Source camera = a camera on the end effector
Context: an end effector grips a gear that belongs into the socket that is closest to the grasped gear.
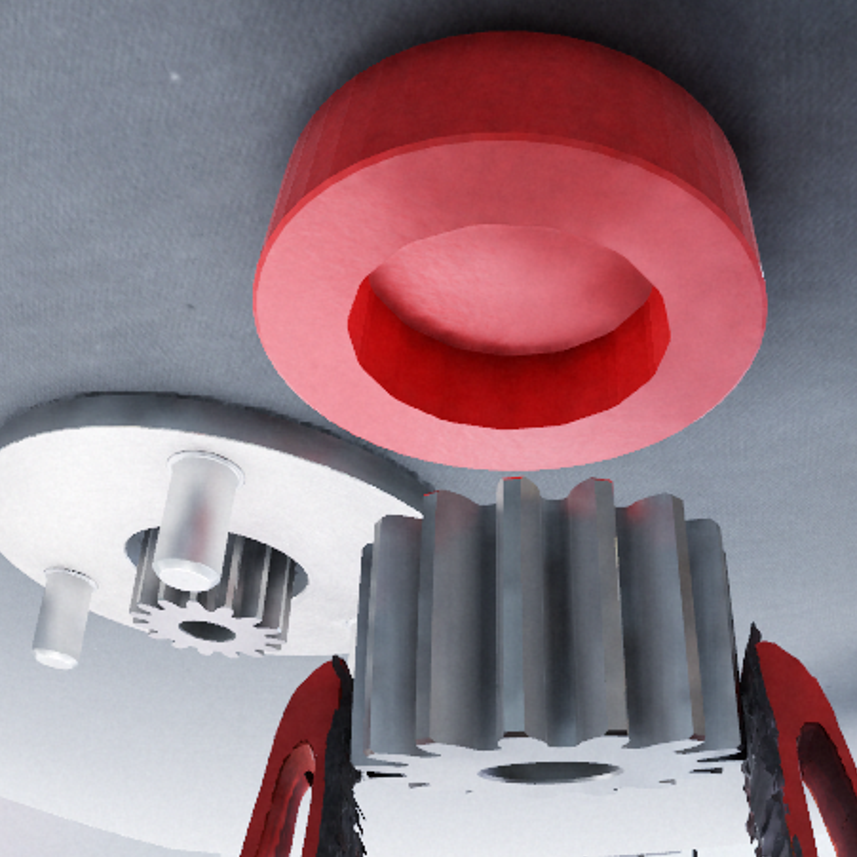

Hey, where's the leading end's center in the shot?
(544, 558)

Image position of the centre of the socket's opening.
(508, 341)

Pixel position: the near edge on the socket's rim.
(508, 223)

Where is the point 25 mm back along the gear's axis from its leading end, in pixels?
(550, 770)

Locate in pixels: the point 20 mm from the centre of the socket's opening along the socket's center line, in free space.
(505, 464)

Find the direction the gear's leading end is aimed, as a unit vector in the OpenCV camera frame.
[-0.06, -0.84, 0.53]

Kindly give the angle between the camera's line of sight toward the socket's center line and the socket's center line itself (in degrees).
51 deg

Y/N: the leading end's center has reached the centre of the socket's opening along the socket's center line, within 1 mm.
No

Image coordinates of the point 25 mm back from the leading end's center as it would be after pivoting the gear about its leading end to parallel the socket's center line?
(548, 768)

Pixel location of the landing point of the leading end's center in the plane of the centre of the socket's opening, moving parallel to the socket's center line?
(543, 331)

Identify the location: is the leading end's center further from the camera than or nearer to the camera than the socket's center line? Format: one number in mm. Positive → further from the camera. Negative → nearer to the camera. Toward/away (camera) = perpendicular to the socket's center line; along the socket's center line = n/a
-2

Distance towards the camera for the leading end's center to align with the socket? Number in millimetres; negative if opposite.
-2

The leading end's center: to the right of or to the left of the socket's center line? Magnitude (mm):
Right, 5 mm

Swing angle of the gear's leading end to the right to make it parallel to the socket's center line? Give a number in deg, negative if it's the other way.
+1

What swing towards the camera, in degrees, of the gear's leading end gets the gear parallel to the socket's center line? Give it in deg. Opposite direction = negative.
-2

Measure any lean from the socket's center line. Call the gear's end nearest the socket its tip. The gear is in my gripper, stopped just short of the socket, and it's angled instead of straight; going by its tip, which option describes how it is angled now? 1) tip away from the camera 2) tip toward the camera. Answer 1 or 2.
2
